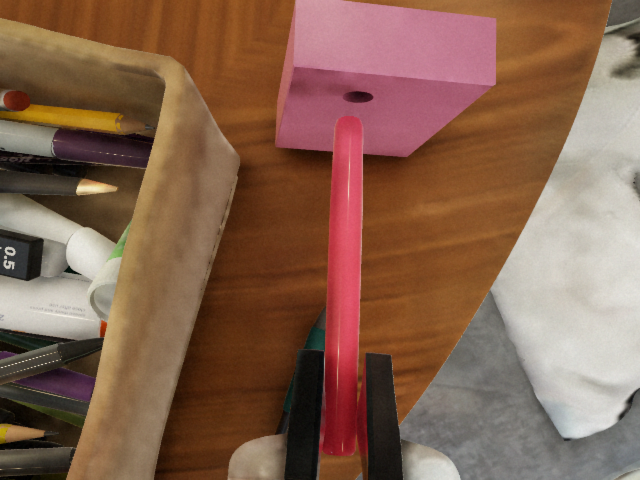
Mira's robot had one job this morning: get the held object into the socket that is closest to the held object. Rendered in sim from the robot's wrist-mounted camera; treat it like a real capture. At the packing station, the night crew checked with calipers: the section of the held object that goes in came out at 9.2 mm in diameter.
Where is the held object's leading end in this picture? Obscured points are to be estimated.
[349, 119]
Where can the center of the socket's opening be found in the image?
[357, 97]
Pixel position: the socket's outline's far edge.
[357, 102]
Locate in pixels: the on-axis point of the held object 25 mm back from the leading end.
[346, 194]
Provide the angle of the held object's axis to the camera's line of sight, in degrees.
62
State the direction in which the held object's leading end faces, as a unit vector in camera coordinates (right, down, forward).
[0.04, -0.96, 0.27]
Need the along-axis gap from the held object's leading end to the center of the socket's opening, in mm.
10.5
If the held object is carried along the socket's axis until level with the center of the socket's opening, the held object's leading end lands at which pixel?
[350, 86]
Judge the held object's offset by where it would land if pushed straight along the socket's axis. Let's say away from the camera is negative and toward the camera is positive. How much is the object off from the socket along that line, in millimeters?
+8.8 mm
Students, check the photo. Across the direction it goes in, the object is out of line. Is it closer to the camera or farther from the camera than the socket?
Closer
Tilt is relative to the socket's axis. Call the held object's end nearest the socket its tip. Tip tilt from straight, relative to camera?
10° away from the camera.
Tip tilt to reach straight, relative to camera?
10° toward the camera.
